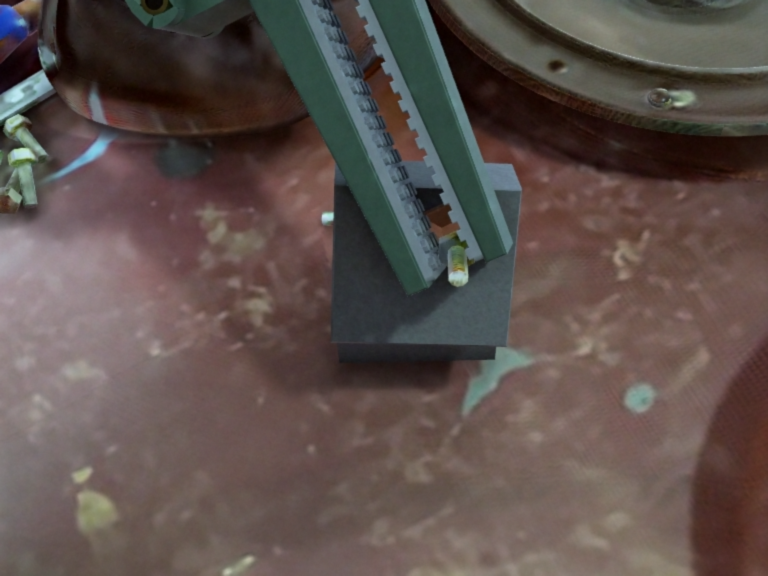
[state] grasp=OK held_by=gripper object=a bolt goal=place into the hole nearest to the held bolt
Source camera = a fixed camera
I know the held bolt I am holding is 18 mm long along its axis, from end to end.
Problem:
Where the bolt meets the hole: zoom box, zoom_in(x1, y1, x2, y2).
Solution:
zoom_in(380, 170, 520, 310)
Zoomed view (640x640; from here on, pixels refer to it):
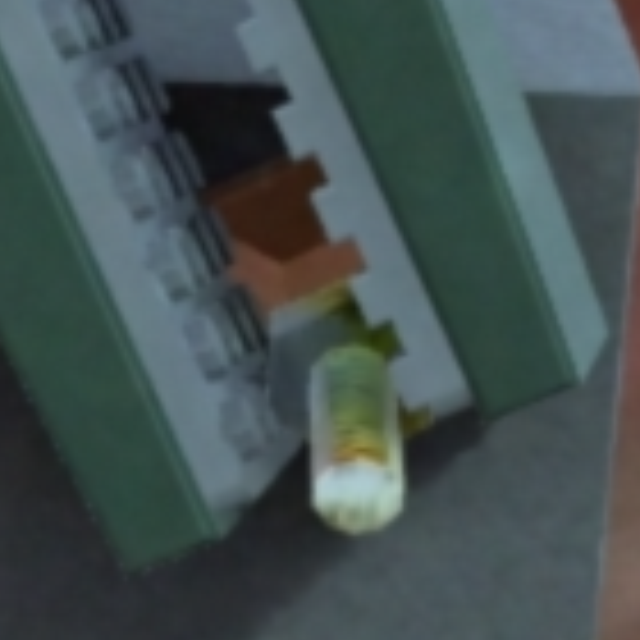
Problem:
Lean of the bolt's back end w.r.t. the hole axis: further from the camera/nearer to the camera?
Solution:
nearer
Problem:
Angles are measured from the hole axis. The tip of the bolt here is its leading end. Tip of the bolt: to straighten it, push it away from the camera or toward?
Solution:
Toward
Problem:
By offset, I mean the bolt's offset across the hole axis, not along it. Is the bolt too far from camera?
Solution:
Yes
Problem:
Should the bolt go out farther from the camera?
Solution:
No
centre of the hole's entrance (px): (302, 249)
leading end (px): (349, 354)
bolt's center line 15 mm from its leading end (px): (371, 472)
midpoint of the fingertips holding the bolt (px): (346, 384)
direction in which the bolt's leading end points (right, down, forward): [-0.01, -0.39, 0.92]
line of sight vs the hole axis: 22 deg
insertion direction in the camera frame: [-0.02, -0.41, 0.91]
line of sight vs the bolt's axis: 22 deg
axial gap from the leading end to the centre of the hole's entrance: 12 mm
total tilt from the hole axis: 2 deg
